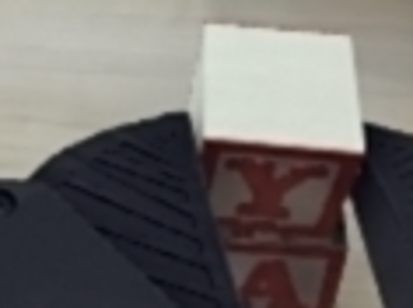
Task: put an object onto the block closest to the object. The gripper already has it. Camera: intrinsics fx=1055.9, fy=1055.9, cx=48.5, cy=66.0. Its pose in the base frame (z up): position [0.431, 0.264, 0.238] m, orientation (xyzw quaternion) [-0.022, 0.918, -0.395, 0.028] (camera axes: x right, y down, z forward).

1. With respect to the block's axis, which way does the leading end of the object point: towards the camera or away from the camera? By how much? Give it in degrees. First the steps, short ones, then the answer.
If it were straight, the object would be seen about 42° from end-on
It's seen about 37° from end-on
Its top leans 42 - 37 = 5° towards the camera, so its leading end points away from the camera
So: away, 5°
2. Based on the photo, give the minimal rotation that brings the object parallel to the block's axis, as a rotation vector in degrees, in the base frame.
[5, 4, 0]
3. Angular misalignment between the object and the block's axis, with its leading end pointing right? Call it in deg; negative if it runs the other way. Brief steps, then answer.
Leading end at (254, 172)
20 mm back along its center line: (271, 113)
If it were straight, that would be at (264, 106)
The difference has a component of 8.3 px right
At about 5.18 px/mm, that's 8.3 / 5.18 = 1.6 mm
Its top leans asin(1.6 / 20) = 5° that way, so its leading end points left
So: -5
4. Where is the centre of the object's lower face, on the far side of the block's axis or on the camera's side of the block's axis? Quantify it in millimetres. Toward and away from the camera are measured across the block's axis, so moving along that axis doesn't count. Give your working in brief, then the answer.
Leading end at (254, 172), block at (272, 187)
Gap along the axis ≈ 3.1 mm
Pushed straight on, it lands at (253, 181)
Its miss has a component of 2.5 px away from the camera
Scale that way ≈ 3.57 px/mm
Offset = 2.5 / 3.57 = 0.7 mm
So: far side, 0.7 mm
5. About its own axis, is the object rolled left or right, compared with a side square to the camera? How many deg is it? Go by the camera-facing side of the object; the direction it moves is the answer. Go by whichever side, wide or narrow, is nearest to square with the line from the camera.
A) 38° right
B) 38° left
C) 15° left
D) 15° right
D
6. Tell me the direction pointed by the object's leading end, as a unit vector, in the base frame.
[0.06, -0.09, -0.99]
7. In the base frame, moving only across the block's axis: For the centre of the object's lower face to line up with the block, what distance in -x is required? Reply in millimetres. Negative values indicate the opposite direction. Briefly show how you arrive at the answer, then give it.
Move right ≈ 4.1 mm, along [-0.98, 0.20, 0.00]
Move away from the camera ≈ -0.7 mm, along [-0.20, -0.98, 0.00]
x: 4.1 × -0.98 + -0.7 × -0.2 = -3.9 mm
So: 3.9
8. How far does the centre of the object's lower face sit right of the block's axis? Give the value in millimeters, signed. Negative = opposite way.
-4.1
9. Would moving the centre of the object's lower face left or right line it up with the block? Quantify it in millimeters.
right, 4.1 mm
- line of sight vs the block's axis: 41°
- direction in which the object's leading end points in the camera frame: [-0.02, 0.66, 0.75]
